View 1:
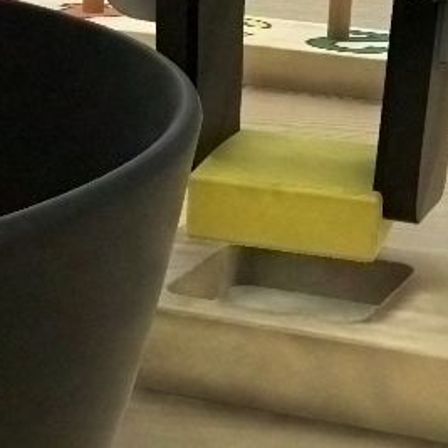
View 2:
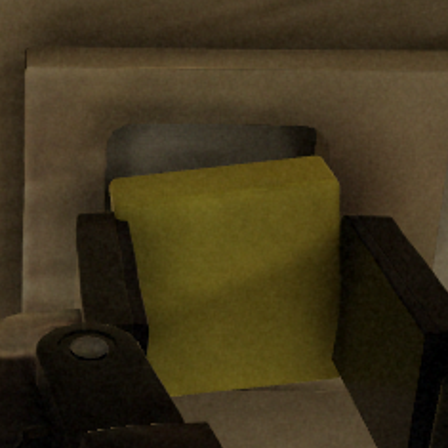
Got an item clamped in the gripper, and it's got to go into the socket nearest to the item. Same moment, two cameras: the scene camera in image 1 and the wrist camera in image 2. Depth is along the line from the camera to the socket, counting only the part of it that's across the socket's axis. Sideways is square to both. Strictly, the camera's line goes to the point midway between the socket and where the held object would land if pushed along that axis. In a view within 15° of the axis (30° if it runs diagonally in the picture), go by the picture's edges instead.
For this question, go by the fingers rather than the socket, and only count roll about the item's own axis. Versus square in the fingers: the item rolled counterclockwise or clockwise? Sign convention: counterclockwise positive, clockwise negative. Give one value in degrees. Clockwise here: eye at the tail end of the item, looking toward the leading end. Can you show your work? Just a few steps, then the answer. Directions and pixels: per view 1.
Across its leading end, its midline runs from [207, 211] to [389, 235]
Square in the fingers, that would run from [211, 208] to [387, 238]
So it's rolled about 7° counterclockwise
Answer: 7

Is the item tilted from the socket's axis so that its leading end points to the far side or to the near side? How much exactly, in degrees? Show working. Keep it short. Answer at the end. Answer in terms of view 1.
If it were straight, the item would be seen about 75° from end-on
It's seen about 72° from end-on
Its tail end leans 75 - 72 = 3° to the near side, so its leading end points to the far side
Answer: 3° to the far side

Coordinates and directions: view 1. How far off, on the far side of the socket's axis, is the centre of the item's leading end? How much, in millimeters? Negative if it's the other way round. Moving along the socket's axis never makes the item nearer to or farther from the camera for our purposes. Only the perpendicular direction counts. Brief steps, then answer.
View 1: leading end at [297, 223], socket at [294, 277]
View 2: leading end at [220, 263], socket at [211, 237]
Let g be the gap along the axis, d the offset away from view 1's camera, and s the offset to the right in view 1
s ≈ 0.0 mm
In view 1 it looks 8.9 mm out along the axis: 0.96 g + 0.29 d = 8.9
In view 2 it looks 4.0 mm out along the axis: 0.39 g - 0.92 d + 0.07 s = 4.0
Solving: g = 9.4 mm, d = -0.4 mm
Answer: -0.4

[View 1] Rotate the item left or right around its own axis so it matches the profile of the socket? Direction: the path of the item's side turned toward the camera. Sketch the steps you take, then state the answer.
Across its leading end, its midline runs from [207, 211] to [389, 235]
Matched to the socket, that would run from [211, 208] to [386, 239]
So it's rolled about 7° right
Answer: left

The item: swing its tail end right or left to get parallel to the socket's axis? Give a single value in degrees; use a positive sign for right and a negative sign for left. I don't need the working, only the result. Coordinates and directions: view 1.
-1
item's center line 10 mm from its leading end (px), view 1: [302, 164]
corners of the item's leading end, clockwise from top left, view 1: [230, 186], [403, 208], [374, 265], [183, 239]
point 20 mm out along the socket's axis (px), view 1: [301, 159]
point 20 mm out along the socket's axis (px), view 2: [230, 290]
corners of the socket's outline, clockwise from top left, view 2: [106, 122], [332, 126], [309, 345], [98, 342]
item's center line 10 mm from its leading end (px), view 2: [232, 293]
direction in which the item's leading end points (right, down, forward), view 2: [-0.02, -0.39, 0.92]
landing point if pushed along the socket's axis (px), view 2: [211, 239]
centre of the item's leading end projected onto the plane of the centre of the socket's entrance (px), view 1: [294, 278]
